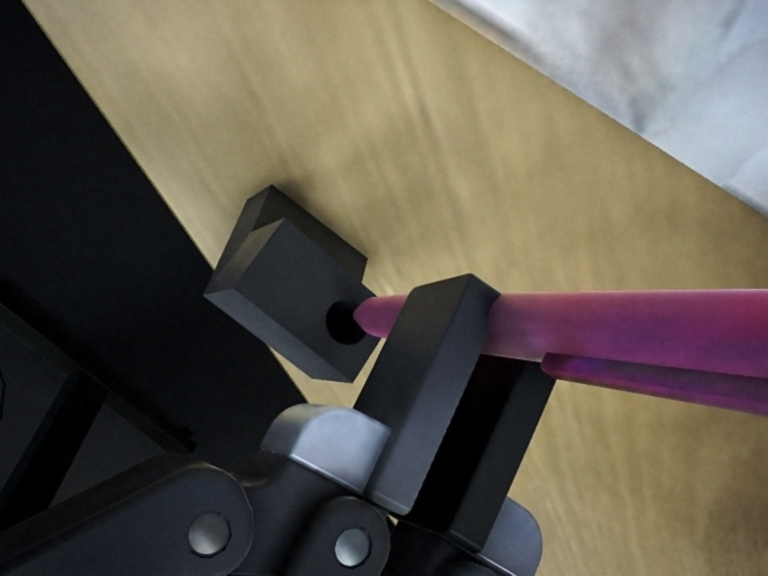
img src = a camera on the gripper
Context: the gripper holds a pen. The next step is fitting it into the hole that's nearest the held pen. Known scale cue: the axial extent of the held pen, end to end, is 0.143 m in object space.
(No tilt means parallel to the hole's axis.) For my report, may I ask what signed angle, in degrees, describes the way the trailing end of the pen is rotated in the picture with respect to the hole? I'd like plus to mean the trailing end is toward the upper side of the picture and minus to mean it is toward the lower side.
-3°

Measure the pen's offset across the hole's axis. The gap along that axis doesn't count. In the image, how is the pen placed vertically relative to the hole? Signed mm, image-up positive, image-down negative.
+1.6 mm

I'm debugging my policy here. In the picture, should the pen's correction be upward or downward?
Downward

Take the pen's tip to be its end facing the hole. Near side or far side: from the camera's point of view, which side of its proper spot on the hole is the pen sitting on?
Far side

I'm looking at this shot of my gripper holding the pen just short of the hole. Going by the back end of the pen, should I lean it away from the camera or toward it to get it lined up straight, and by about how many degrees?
Away from the camera, 7°

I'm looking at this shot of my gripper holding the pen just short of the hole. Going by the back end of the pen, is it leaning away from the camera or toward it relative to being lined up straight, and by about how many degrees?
Toward the camera, 7°

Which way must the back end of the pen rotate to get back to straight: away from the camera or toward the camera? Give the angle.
Away from the camera, 7°
